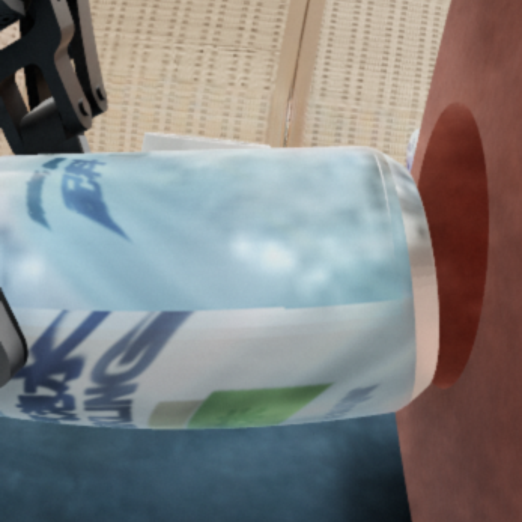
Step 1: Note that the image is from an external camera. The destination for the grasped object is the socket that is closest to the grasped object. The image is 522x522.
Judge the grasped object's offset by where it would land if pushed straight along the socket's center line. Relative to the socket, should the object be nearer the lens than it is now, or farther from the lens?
Nearer

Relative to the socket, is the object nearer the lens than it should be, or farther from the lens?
Farther

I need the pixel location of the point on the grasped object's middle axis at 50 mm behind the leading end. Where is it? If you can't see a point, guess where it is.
(166, 290)

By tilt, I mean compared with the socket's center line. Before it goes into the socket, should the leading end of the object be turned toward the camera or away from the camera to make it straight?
toward

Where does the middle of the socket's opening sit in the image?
(438, 244)

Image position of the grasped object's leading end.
(405, 276)

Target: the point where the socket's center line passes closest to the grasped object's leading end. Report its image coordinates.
(411, 242)

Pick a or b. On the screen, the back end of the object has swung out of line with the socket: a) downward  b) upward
a

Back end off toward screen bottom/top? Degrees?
Toward screen bottom, 8°

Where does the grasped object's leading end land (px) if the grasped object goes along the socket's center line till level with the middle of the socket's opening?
(431, 277)
